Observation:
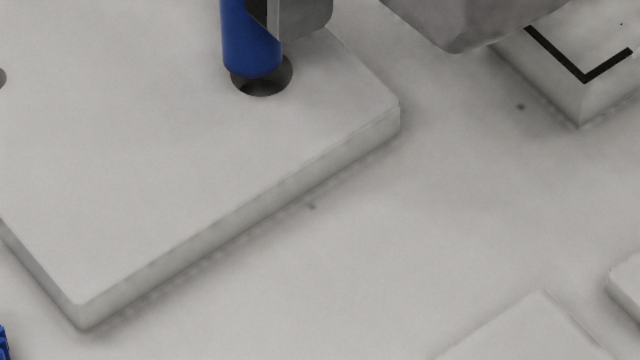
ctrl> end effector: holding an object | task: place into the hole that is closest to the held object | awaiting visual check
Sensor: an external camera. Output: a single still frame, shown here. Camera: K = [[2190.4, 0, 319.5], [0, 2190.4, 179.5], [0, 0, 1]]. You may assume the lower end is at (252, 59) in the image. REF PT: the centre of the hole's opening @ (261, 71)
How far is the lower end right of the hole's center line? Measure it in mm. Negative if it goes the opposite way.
-2.2
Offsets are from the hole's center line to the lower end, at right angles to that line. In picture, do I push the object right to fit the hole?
Yes
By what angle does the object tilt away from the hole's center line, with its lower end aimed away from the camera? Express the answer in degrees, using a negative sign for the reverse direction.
-7
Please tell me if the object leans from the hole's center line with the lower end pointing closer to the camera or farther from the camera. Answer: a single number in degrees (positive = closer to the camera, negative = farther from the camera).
+7
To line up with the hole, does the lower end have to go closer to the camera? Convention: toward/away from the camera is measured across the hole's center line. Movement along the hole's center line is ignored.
yes
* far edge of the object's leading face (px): (251, 38)
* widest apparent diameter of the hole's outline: 62 px
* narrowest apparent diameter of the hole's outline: 48 px
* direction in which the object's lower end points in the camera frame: [0.02, 0.68, 0.73]
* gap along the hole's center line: 2.9 mm
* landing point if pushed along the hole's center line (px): (252, 65)
